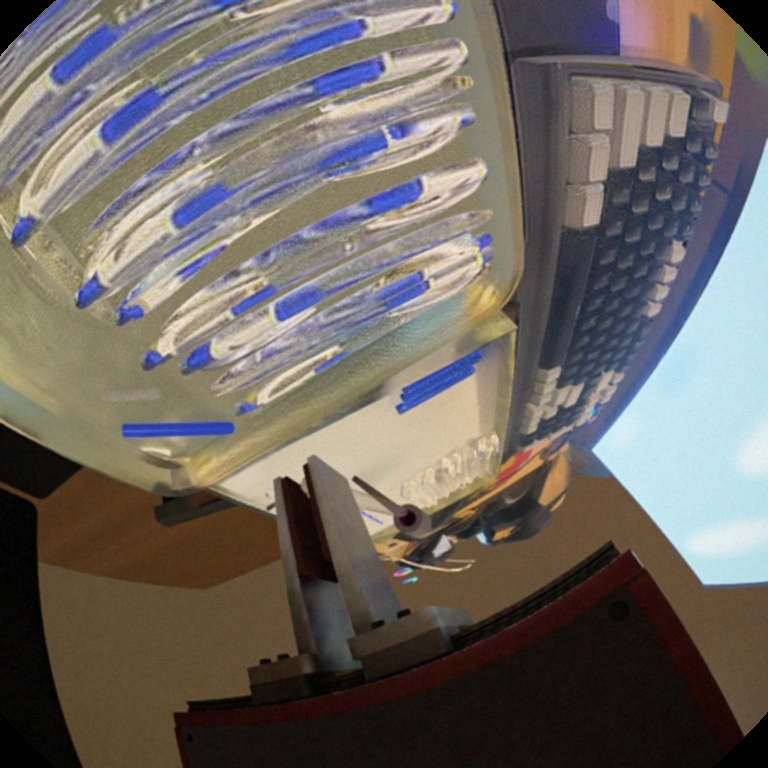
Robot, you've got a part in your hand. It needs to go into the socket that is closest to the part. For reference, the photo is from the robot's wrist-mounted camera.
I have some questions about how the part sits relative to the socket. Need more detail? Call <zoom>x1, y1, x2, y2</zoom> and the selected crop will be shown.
<zoom>360, 460, 460, 560</zoom>
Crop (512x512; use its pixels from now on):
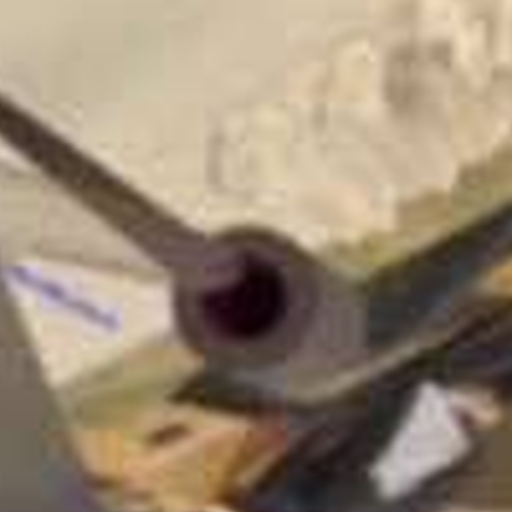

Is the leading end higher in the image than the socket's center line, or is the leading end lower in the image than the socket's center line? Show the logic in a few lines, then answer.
Leading end at (231, 269), socket at (243, 298)
Gap along the axis ≈ 2.1 mm
Pushed straight in, it lands at (234, 271)
Its miss has a component of 27.6 px toward the top of the picture
Scale that way ≈ 6.74 px/mm
Offset = 27.6 / 6.74 = 4.1 mm
Final answer: Higher

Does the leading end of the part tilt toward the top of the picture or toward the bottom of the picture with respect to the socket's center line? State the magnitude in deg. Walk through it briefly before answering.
Leading end at (231, 269)
50 mm back along its center line: (101, 233)
If it were straight, that would be at (130, 209)
The difference has a component of 22.3 px toward the bottom of the picture
At about 8.23 px/mm, that's 22.3 / 8.23 = 2.7 mm
Its back end leans asin(2.7 / 50) = 3° that way, so its leading end points toward the top of the picture
Final answer: Up, 3°
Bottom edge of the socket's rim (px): (244, 338)
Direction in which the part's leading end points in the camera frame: [0.36, 0.42, 0.84]
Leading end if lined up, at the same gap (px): (240, 296)
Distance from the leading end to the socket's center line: 4.3 mm
